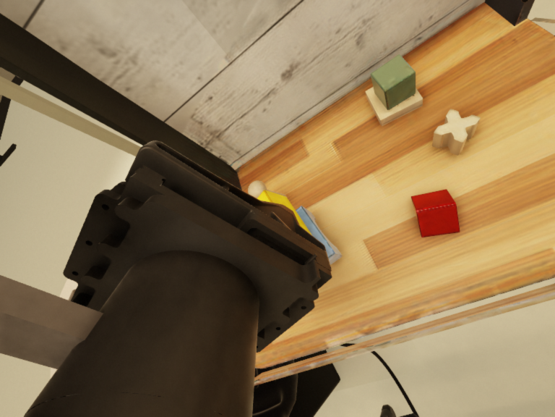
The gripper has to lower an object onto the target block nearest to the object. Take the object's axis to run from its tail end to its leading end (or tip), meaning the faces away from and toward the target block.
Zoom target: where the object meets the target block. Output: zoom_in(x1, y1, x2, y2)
zoom_in(250, 200, 390, 340)
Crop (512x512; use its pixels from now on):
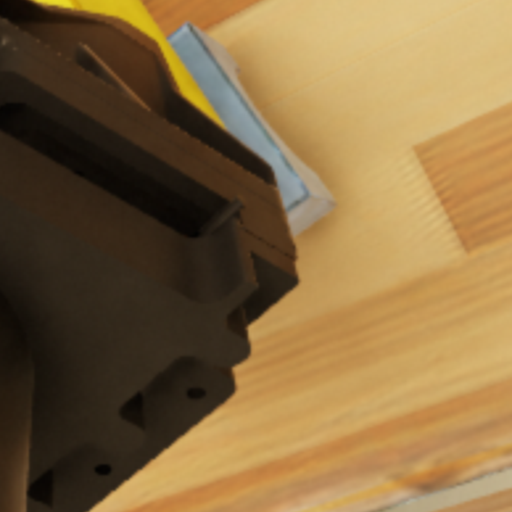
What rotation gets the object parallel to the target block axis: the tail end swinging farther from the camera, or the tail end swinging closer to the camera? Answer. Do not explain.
closer
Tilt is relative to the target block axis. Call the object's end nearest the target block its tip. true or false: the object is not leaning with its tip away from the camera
true
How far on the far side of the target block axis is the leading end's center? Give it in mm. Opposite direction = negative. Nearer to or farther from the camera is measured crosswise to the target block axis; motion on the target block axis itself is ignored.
-0.5
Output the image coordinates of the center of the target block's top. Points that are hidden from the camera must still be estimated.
(202,134)
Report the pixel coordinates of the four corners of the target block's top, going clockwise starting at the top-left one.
(107,83), (187,17), (312,194), (219,263)
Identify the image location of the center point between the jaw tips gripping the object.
(89,81)
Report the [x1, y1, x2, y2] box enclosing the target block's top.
[107, 17, 312, 263]
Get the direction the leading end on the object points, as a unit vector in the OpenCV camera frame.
[0.67, 0.18, 0.72]
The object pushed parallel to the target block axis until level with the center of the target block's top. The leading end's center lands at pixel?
(203,135)
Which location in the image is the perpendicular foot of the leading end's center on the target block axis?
(150,113)
